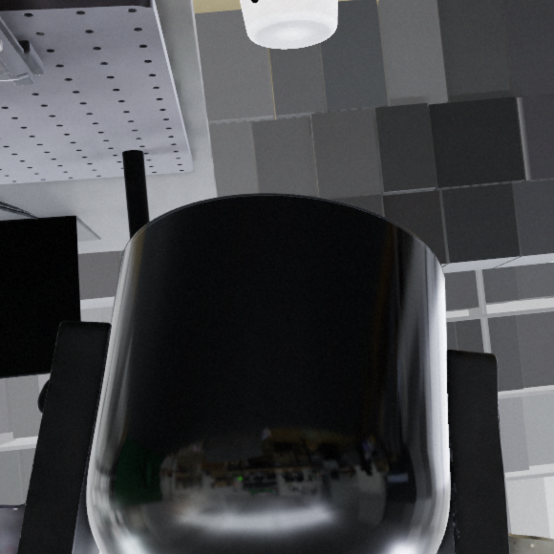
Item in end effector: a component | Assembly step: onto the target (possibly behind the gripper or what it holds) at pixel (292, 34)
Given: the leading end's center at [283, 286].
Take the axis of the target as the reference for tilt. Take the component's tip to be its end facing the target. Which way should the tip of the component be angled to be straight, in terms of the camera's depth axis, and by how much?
Toward the camera, 26°

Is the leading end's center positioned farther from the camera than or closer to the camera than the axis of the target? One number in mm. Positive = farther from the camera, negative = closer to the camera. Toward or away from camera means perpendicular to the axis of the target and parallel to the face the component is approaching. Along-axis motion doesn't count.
2.1

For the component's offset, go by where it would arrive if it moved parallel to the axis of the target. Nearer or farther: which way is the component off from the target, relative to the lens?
Farther

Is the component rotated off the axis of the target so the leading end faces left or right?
right

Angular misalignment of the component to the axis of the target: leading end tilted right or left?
right

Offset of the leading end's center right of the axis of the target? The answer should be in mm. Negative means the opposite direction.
-5.6

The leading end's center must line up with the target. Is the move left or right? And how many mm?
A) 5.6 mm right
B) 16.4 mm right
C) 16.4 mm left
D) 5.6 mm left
A

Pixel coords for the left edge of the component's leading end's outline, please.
[124, 283]

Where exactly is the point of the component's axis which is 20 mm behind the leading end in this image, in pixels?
[276, 399]

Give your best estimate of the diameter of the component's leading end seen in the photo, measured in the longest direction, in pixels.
325

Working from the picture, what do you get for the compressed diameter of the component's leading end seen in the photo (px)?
160

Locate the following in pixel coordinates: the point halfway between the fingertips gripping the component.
[281, 344]

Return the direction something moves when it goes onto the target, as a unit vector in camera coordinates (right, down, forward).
[-0.10, -0.99, 0.06]

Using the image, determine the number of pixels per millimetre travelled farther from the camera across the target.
2.2

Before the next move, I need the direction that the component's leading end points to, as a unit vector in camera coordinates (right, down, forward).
[0.03, -0.87, 0.48]

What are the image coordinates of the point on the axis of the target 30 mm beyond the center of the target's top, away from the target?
[310, 213]

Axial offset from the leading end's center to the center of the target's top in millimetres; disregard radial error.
41.2 mm

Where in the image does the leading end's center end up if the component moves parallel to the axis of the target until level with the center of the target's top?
[259, 42]

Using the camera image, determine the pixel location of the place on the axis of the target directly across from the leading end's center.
[317, 281]

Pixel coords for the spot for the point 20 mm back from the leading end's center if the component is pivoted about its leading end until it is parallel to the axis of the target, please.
[295, 407]

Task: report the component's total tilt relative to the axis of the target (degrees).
27
